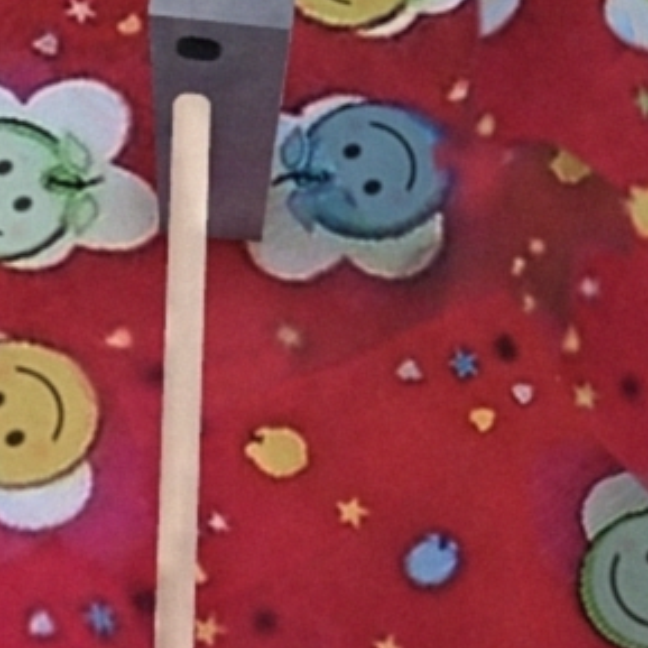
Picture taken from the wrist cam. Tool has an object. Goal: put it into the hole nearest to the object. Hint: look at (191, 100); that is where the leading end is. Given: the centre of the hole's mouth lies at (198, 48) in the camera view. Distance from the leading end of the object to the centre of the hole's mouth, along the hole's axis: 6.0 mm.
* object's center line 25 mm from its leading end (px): (185, 286)
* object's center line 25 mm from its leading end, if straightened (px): (172, 285)
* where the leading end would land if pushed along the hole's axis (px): (196, 57)
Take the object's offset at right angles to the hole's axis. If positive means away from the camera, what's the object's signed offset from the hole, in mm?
+2 mm
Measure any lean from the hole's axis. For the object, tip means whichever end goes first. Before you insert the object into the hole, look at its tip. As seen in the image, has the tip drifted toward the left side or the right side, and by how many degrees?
The left side, 4 degrees
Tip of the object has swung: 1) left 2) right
1
